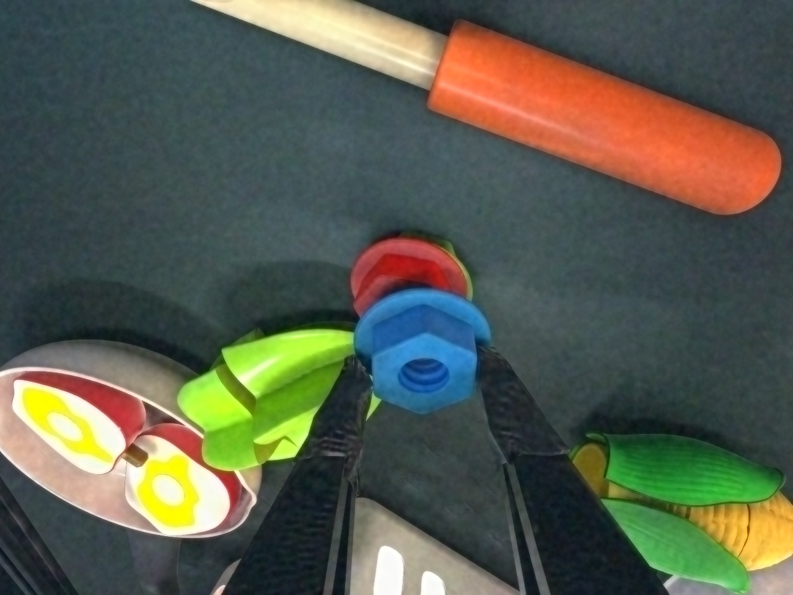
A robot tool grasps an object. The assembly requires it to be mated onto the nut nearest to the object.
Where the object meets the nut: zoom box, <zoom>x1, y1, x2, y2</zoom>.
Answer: <zoom>280, 200, 540, 460</zoom>
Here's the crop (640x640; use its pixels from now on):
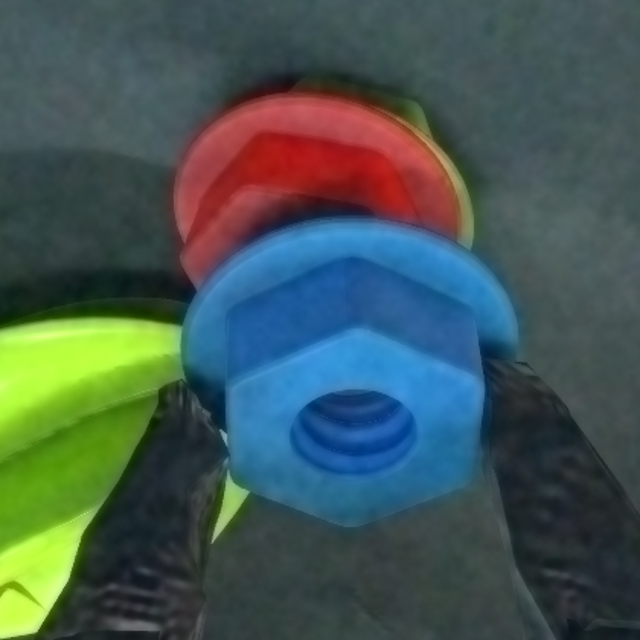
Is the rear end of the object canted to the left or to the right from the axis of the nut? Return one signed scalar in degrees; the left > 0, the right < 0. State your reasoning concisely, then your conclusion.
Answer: Leading end at [348, 343]
10 mm back along its center line: [352, 413]
If it were straight, that would be at [332, 412]
The difference has a component of 19.6 px to the right
At about 10.25 px/mm, that's 19.6 / 10.25 = 1.9 mm
Its rear end leans asin(1.9 / 10) = 11° that way, so its leading end points to the left
So: -11
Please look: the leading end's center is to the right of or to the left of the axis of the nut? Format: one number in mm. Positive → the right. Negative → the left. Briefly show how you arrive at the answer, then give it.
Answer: Leading end at [348, 343], nut at [296, 282]
Gap along the axis ≈ 11.1 mm
Pushed straight on, it lands at [364, 275]
Its miss has a component of 63.6 px to the right
Scale that way ≈ 9.02 px/mm
Offset = 63.6 / 9.02 = 7.1 mm
So: 7.1
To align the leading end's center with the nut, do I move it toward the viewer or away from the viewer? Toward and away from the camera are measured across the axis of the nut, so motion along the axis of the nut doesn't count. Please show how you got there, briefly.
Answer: Leading end at [348, 343], nut at [296, 282]
Gap along the axis ≈ 11.1 mm
Pushed straight on, it lands at [364, 275]
Its miss has a component of 24.1 px toward the viewer
Scale that way ≈ 6.8 px/mm
Offset = 24.1 / 6.8 = 3.5 mm
So: Away
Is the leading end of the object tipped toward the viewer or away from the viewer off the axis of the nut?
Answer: Away
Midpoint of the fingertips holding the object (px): [348, 378]
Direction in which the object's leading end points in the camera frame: [-0.01, -0.62, 0.79]
